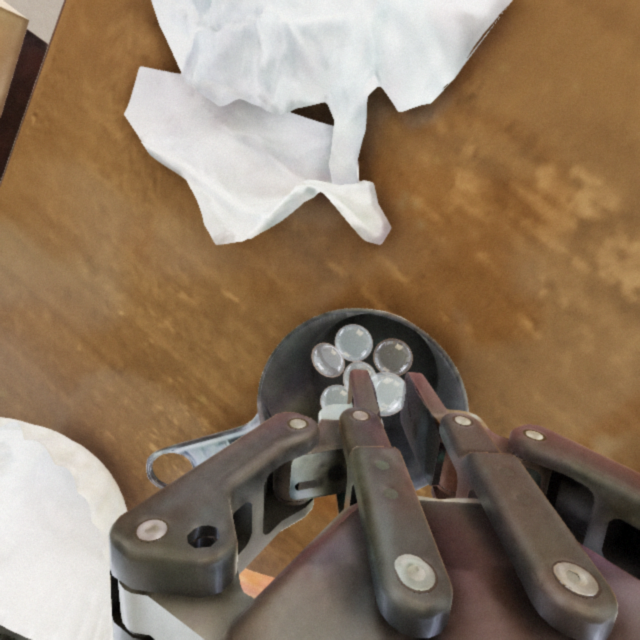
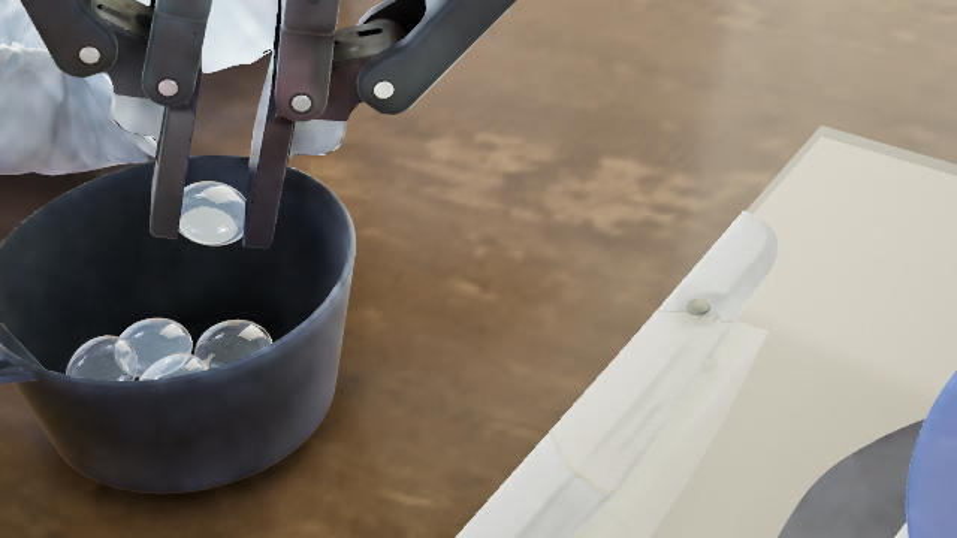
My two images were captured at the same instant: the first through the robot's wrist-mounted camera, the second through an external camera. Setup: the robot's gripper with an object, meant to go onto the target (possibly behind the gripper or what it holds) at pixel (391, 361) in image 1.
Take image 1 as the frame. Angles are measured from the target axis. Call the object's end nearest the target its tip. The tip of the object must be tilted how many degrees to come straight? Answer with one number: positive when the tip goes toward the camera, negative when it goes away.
-3°

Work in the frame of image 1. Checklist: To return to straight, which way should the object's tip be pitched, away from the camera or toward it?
The tip should be pitched 3° away from the camera.

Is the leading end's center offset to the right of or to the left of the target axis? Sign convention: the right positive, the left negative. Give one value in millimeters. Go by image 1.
0.2

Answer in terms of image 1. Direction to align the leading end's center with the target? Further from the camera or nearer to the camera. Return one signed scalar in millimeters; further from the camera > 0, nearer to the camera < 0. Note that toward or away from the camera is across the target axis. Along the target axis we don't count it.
-0.2

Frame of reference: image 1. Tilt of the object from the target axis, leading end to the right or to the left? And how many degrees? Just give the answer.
left, 17°

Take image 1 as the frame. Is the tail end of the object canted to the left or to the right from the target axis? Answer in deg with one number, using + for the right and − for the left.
17
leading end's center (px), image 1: [382, 389]
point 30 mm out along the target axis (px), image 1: [383, 386]
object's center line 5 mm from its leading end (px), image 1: [384, 396]
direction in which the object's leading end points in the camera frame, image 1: [0.00, -0.37, 0.93]
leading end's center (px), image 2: [209, 224]
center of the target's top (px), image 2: [230, 332]
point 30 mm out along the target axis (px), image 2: [210, 232]
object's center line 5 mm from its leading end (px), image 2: [212, 208]
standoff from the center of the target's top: 32.6 mm
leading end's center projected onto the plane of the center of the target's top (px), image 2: [230, 332]
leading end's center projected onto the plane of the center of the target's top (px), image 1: [391, 362]

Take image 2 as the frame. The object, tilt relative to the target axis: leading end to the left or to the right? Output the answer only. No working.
left

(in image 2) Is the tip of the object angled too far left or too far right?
Too far left
